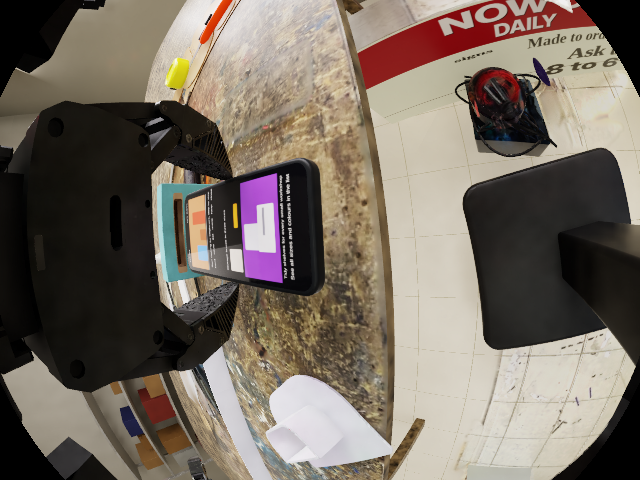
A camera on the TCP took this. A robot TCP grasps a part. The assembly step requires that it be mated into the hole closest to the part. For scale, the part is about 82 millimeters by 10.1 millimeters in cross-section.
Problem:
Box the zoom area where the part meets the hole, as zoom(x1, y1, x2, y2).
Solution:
zoom(130, 130, 330, 330)
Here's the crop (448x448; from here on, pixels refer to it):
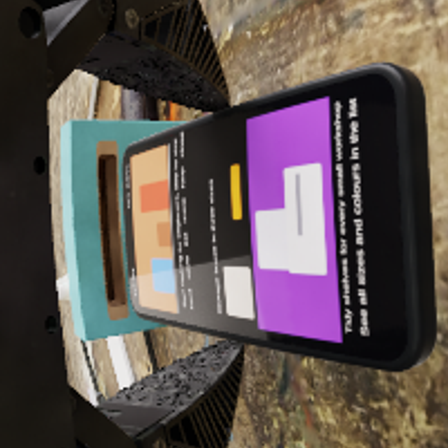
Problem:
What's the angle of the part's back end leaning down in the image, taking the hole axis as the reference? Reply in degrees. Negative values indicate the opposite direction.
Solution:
-1
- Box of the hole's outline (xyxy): [98, 153, 125, 306]
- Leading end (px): x=132, y=231
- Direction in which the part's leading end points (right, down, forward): [-0.82, 0.00, 0.57]
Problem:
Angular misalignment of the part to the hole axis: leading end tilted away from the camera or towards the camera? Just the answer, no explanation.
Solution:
Towards
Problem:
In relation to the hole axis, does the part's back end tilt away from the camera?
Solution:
Yes
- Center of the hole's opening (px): x=110, y=230
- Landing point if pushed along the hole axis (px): x=110, y=231
